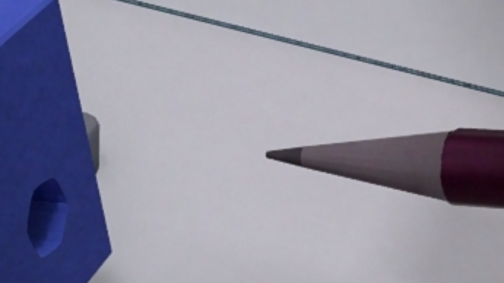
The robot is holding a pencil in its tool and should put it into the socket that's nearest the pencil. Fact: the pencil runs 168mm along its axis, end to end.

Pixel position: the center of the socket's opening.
(47, 217)

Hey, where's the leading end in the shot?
(266, 154)

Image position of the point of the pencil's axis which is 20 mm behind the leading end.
(441, 165)

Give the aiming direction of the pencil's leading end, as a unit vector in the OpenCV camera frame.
[-0.91, -0.05, 0.41]

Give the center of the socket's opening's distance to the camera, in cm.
17.5 cm

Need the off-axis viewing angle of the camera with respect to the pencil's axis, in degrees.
68 degrees

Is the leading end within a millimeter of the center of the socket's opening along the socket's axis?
no

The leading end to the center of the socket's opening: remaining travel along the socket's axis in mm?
26.2 mm

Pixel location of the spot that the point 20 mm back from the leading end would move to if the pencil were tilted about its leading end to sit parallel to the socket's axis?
(441, 166)

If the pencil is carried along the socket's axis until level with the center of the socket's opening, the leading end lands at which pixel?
(62, 140)

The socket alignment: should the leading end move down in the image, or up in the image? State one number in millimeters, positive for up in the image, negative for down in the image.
-9.2

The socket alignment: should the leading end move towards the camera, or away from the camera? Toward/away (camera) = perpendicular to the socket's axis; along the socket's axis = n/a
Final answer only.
towards

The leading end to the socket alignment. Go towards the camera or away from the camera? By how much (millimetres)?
towards, 1.9 mm

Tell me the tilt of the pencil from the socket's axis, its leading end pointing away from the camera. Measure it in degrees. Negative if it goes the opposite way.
1

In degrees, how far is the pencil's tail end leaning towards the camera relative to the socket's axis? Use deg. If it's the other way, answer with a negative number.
1
